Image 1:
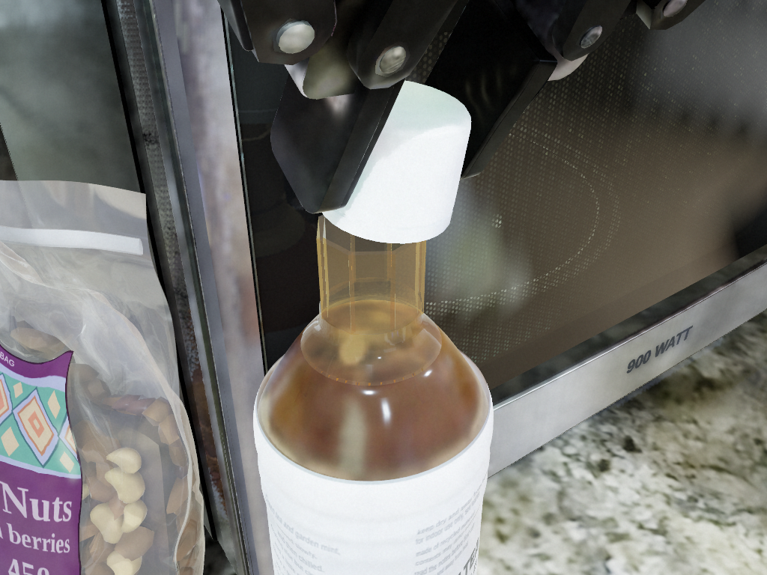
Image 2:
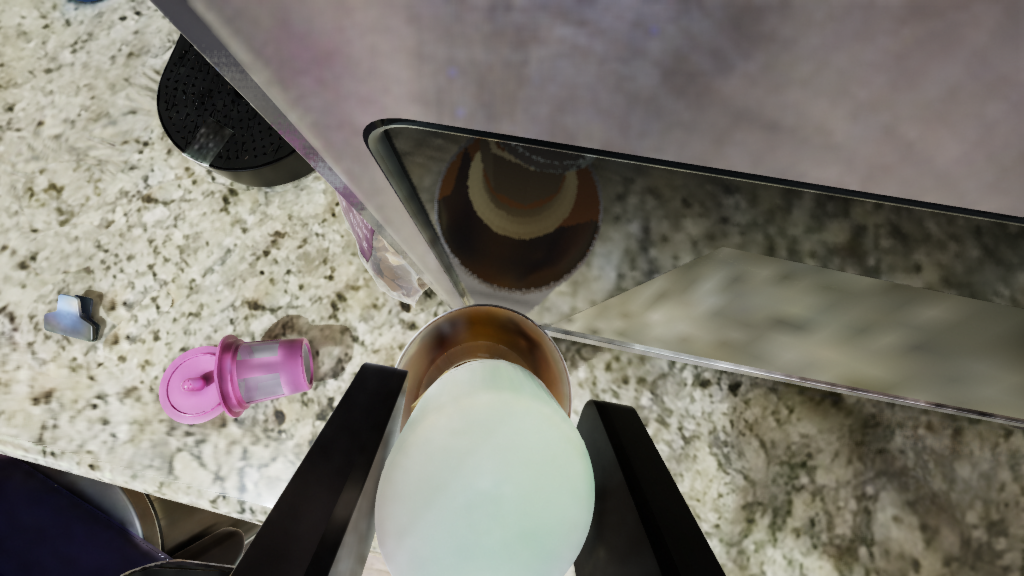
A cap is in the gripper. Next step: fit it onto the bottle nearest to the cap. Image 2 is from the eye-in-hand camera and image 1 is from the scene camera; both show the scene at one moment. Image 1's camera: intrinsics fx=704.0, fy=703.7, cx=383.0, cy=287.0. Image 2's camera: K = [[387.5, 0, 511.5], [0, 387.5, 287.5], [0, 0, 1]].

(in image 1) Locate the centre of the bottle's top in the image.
[370, 226]
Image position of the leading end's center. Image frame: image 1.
[384, 207]
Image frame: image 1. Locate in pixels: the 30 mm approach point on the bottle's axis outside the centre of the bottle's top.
[369, 95]
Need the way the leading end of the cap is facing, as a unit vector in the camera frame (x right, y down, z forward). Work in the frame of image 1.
[-0.13, 0.81, 0.57]
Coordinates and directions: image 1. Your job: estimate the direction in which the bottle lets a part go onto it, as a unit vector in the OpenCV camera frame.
[0.00, 0.82, 0.57]
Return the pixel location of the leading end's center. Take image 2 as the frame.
[485, 438]
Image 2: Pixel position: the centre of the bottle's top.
[469, 429]
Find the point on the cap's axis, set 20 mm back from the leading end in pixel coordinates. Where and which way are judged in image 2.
[493, 482]
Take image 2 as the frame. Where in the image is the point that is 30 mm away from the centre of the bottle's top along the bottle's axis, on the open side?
[453, 474]
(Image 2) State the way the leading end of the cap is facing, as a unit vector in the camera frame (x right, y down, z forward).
[-0.13, 0.06, 0.99]
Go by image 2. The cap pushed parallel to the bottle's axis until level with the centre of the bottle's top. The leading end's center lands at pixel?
[486, 434]
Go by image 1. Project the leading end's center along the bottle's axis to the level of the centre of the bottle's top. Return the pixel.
[384, 222]
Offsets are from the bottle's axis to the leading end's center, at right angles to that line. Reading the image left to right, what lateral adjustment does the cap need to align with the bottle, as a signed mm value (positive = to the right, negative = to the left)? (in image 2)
-3.5 mm
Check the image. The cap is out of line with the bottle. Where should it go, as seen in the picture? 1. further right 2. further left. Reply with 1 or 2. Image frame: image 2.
2
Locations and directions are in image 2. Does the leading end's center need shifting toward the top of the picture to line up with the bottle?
Yes
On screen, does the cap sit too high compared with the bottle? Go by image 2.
No
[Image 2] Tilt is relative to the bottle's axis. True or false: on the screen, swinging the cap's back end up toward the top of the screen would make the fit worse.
False
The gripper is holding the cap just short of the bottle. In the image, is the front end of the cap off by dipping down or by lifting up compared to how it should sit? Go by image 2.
up
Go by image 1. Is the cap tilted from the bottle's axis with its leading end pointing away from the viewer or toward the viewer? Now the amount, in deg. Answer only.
Away, 1 degree
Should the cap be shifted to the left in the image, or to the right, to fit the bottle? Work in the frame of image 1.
It should be shifted to the left.
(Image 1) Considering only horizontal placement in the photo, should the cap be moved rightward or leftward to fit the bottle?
It should be moved leftward.
